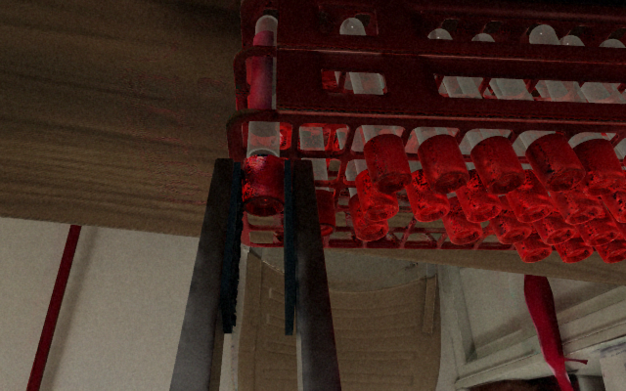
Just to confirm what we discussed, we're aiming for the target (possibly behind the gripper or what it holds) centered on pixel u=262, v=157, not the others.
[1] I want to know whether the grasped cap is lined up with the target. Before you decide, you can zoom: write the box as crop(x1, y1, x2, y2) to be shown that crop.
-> crop(190, 120, 320, 250)
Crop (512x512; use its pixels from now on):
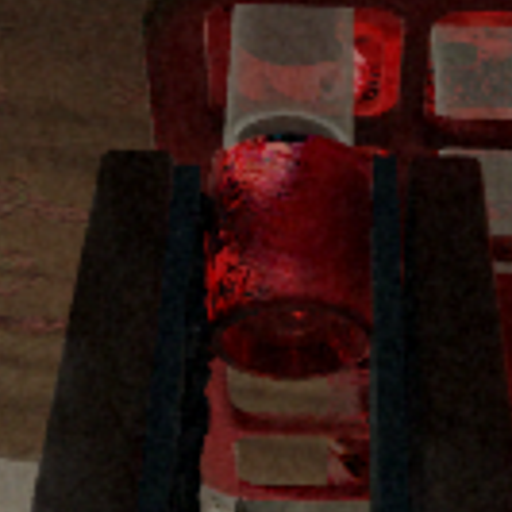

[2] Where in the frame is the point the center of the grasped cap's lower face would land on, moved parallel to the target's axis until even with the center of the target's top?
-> (295, 134)

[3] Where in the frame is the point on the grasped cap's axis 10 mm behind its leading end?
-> (291, 278)

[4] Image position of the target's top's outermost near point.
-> (289, 109)

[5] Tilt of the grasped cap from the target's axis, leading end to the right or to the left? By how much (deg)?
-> Left, 1°

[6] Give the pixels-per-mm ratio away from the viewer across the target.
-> 6.7

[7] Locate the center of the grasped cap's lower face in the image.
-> (293, 179)

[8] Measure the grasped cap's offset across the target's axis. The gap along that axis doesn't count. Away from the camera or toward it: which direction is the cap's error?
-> Toward the camera.

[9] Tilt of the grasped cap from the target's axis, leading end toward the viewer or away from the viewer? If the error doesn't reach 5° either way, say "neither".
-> neither

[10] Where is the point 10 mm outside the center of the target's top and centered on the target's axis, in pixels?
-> (284, 242)

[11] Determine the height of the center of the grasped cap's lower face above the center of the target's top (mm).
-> 5 mm

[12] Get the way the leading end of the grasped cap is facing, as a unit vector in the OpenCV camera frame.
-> [-0.04, -0.86, 0.51]

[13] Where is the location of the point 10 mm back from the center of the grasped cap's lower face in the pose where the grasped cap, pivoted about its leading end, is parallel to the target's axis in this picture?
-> (289, 276)
